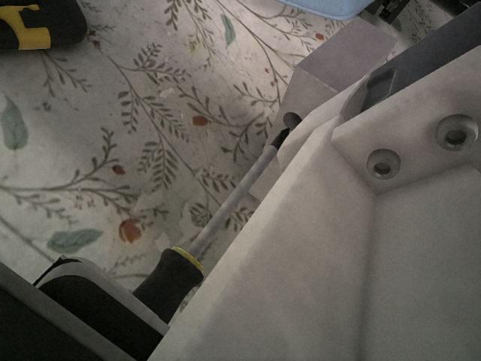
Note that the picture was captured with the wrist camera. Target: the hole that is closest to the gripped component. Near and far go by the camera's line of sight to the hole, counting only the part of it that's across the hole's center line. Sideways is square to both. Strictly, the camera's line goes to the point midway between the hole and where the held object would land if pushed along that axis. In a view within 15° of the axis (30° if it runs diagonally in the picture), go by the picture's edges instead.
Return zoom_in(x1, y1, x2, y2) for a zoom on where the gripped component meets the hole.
zoom_in(230, 70, 330, 170)
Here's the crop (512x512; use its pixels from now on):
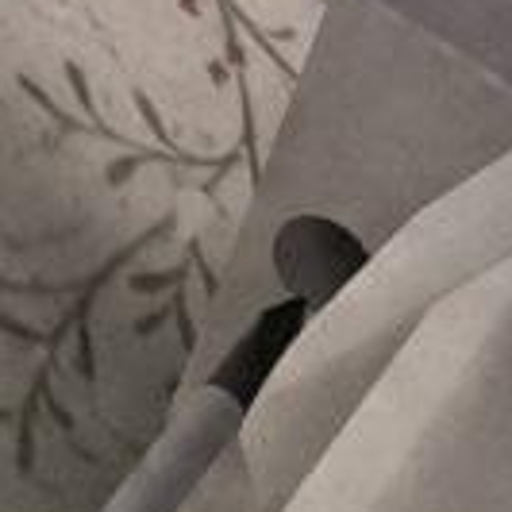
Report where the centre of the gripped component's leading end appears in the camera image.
(302, 300)
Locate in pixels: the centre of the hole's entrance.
(322, 267)
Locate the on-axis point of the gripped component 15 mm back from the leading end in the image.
(218, 409)
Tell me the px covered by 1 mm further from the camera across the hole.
7.9
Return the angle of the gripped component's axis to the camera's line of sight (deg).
54
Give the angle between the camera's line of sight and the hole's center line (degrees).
45
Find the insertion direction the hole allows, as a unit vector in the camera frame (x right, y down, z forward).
[0.60, -0.59, 0.54]
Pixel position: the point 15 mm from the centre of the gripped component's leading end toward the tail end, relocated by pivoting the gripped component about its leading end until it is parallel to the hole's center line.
(213, 386)
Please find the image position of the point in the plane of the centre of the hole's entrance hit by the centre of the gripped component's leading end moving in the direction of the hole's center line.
(307, 295)
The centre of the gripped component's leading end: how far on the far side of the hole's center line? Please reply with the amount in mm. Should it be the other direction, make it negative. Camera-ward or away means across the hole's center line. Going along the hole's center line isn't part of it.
4.0
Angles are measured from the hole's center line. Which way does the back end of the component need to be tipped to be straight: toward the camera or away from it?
The back end needs to be tipped toward the camera.
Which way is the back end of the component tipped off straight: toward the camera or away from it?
The back end is tipped away from the camera.
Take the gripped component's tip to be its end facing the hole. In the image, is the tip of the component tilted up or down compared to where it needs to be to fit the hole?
up
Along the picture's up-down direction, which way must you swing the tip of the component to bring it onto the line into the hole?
Downward
